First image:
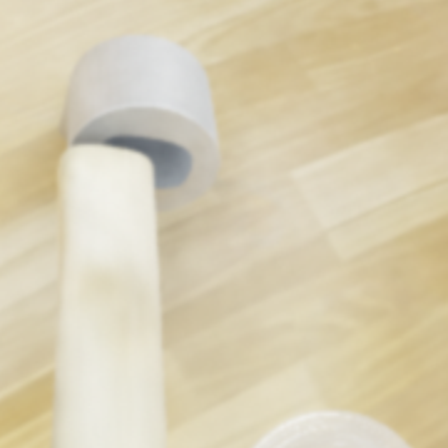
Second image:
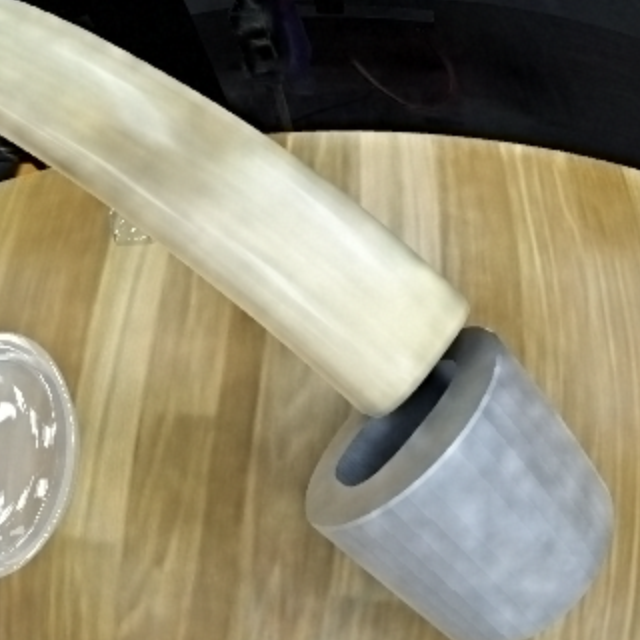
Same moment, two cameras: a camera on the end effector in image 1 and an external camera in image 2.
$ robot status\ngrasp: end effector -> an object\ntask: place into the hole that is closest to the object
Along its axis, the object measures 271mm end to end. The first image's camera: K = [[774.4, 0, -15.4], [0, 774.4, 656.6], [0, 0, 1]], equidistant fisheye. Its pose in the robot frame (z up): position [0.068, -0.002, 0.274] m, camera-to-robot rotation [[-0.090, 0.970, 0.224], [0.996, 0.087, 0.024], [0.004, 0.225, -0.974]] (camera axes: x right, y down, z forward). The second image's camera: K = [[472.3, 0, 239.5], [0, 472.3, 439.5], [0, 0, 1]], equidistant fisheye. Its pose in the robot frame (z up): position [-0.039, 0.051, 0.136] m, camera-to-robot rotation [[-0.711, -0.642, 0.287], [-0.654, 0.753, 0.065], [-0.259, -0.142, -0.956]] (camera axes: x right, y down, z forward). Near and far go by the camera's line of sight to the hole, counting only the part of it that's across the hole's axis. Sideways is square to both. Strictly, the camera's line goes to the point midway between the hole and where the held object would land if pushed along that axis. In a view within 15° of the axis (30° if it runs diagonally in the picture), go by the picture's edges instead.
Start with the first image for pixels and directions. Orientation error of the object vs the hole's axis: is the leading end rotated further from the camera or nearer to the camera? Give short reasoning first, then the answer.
Leading end at [105, 166]
50 mm back along its center line: [108, 298]
If it were straight, that would be at [105, 291]
The difference has a component of 7.2 px further from the camera
At about 2.36 px/mm, that's 7.2 / 2.36 = 3.1 mm
Its rear end leans asin(3.1 / 50) = 4° that way, so its leading end points nearer to the camera
Final answer: Nearer

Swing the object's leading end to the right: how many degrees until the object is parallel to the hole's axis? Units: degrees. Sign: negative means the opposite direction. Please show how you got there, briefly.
Leading end at [105, 166]
50 mm back along its center line: [108, 298]
If it were straight, that would be at [105, 291]
The difference has a component of 2.2 px to the right
At about 3.86 px/mm, that's 2.2 / 3.86 = 0.6 mm
Its rear end leans asin(0.6 / 50) = 1° that way, so its leading end points to the left
Final answer: 1

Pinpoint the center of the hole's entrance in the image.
[144, 162]

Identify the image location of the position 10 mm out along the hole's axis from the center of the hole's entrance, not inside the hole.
[145, 184]

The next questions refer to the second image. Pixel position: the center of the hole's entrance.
[393, 419]

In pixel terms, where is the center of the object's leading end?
[420, 362]

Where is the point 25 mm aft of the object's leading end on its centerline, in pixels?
[313, 266]

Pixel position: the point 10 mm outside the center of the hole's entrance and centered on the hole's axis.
[352, 380]

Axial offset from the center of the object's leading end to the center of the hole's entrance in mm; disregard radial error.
2.2 mm

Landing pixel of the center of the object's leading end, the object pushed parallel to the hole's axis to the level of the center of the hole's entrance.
[428, 370]

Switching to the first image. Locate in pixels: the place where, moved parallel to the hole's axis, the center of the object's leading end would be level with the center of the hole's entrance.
[105, 161]

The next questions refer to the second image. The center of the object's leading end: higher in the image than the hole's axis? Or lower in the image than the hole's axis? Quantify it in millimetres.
10.4 mm higher

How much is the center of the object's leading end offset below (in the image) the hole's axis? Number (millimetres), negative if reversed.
-10.4
